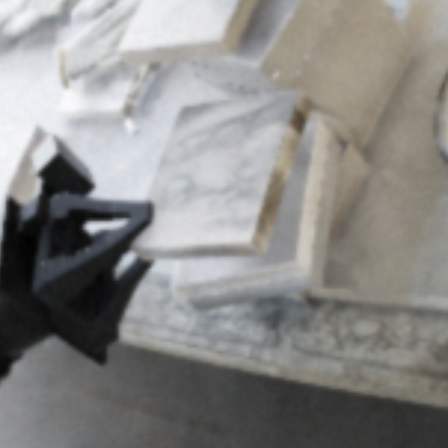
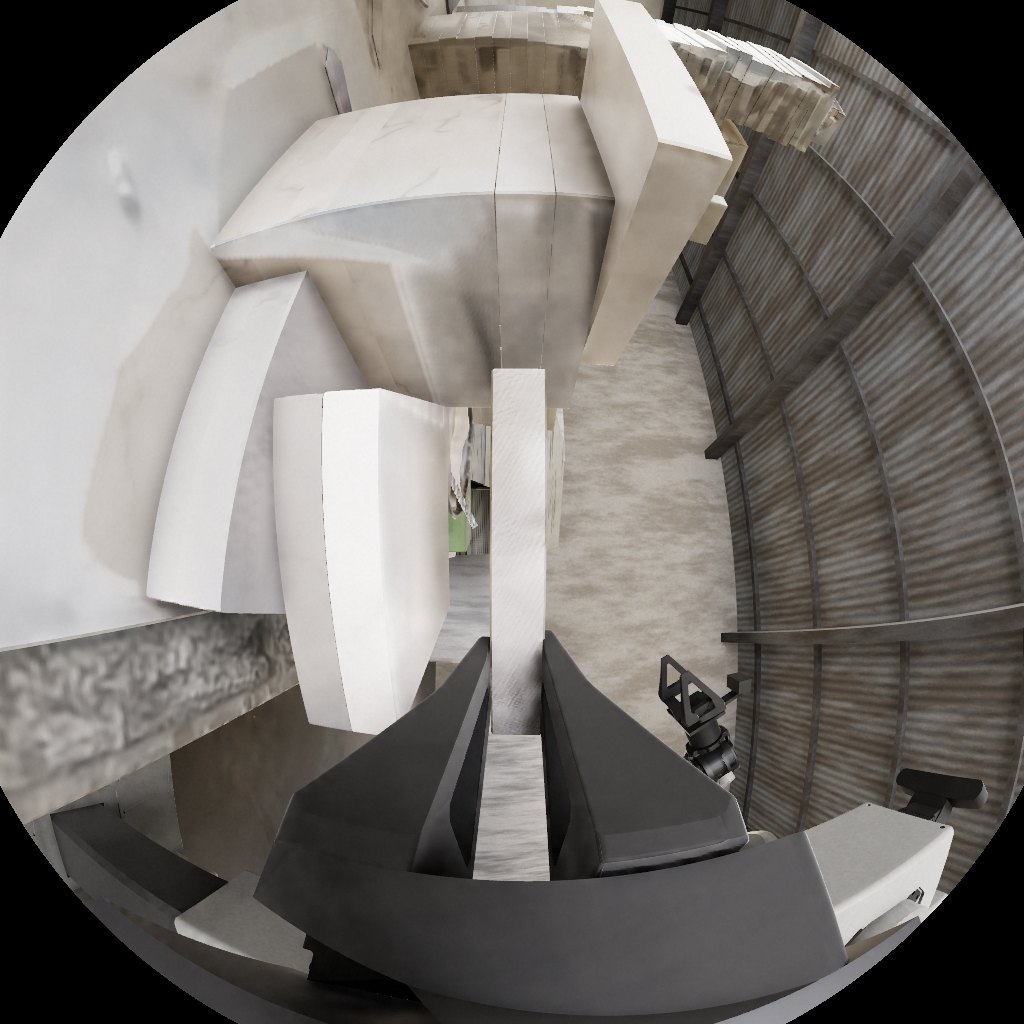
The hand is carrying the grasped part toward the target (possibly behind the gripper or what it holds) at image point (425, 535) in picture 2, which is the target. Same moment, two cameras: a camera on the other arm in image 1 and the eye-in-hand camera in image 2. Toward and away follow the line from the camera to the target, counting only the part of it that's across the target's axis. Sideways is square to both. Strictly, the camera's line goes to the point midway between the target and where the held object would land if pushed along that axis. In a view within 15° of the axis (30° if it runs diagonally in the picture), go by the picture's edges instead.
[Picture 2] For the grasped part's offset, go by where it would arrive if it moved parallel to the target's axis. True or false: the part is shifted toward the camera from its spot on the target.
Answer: False

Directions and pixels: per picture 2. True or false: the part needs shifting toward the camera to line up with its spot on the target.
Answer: True

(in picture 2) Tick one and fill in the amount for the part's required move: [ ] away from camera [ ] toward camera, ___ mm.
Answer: Toward camera, 8.0 mm

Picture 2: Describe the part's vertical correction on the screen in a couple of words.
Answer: Move it up
